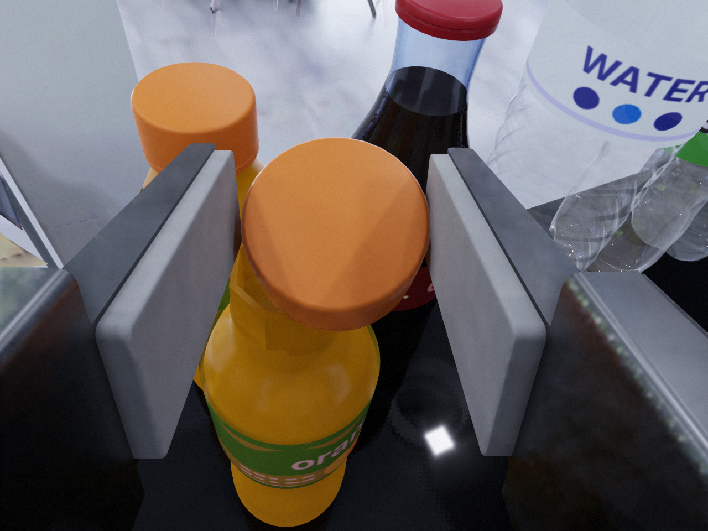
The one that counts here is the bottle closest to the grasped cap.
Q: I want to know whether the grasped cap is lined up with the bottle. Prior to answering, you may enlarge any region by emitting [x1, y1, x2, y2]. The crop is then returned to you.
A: [170, 140, 510, 480]
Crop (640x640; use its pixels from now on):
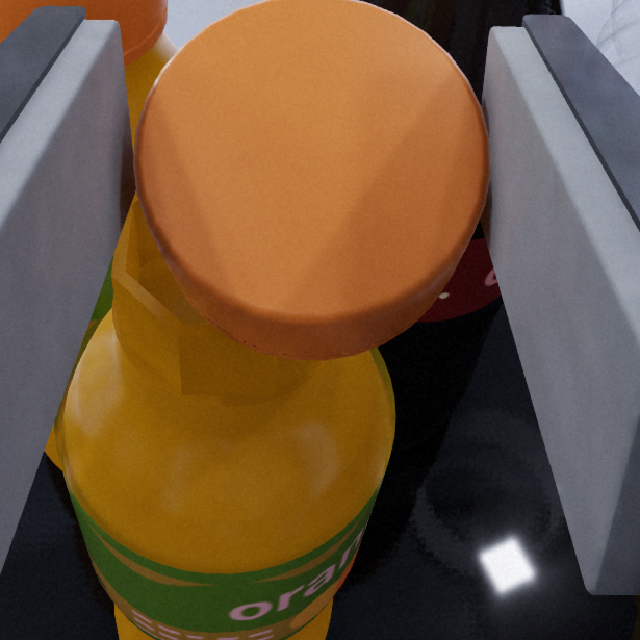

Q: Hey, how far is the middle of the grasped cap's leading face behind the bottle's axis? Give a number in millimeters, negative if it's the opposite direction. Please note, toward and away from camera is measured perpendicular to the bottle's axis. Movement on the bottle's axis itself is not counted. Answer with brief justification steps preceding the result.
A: Lower end at (312, 210), bottle at (232, 238)
Gap along the axis ≈ 5.5 mm
Pushed straight on, it lands at (308, 241)
Its miss has a component of 2.9 px away from the viewer
Scale that way ≈ 7.19 px/mm
Offset = 2.9 / 7.19 = 0.4 mm
Final answer: 0.4

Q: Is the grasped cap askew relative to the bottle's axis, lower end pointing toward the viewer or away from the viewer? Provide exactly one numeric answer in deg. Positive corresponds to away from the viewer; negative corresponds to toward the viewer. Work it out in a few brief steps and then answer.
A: Lower end at (312, 210)
10 mm back along its center line: (313, 177)
If it were straight, that would be at (320, 146)
The difference has a component of 27.0 px toward the viewer
At about 7.65 px/mm, that's 27.0 / 7.65 = 3.5 mm
Its tail end leans asin(3.5 / 10) = 20° that way, so its lower end points away from the viewer
Final answer: 20

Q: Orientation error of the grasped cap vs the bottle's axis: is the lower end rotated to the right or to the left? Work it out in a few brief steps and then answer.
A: Lower end at (312, 210)
10 mm back along its center line: (313, 177)
If it were straight, that would be at (320, 146)
The difference has a component of 6.1 px to the left
At about 10.29 px/mm, that's 6.1 / 10.29 = 0.6 mm
Its tail end leans asin(0.6 / 10) = 3° that way, so its lower end points to the right
Final answer: Right

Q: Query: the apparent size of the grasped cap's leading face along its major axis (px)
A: 303

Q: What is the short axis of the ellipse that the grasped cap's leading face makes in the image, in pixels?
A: 286

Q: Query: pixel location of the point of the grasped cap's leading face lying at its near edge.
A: (307, 361)

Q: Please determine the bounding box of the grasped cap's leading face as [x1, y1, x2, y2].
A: [159, 73, 463, 361]

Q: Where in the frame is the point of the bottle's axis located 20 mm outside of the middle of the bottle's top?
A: (235, 109)

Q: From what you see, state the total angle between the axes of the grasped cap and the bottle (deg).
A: 21
